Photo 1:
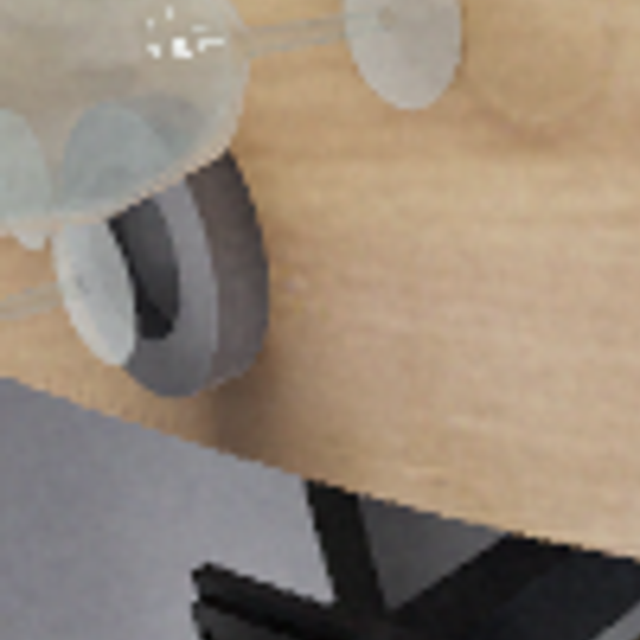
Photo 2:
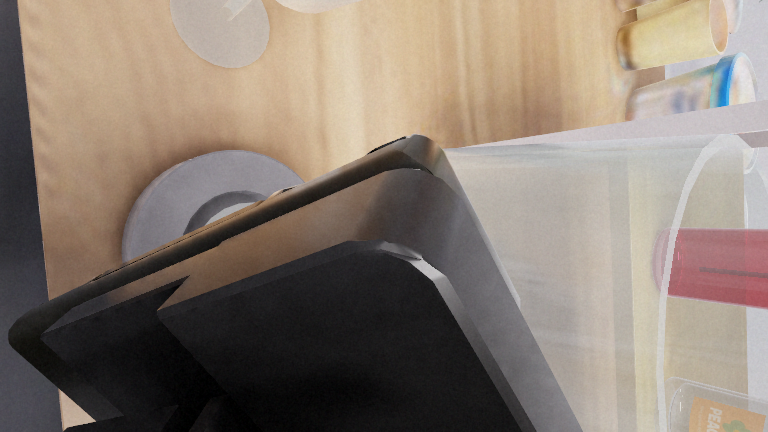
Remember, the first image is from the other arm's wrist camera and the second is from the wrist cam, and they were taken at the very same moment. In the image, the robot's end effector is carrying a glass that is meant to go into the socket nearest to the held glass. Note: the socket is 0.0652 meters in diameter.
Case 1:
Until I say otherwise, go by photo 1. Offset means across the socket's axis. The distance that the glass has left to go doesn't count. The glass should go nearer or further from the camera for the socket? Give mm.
Further, 2.7 mm.
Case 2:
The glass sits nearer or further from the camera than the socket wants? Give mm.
Nearer, 2.7 mm.
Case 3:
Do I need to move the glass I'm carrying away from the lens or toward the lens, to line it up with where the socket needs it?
I need to move it away from the lens.
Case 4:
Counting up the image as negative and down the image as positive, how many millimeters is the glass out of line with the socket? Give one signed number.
+5.8 mm
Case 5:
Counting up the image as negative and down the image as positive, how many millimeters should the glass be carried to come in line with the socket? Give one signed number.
-5.8 mm
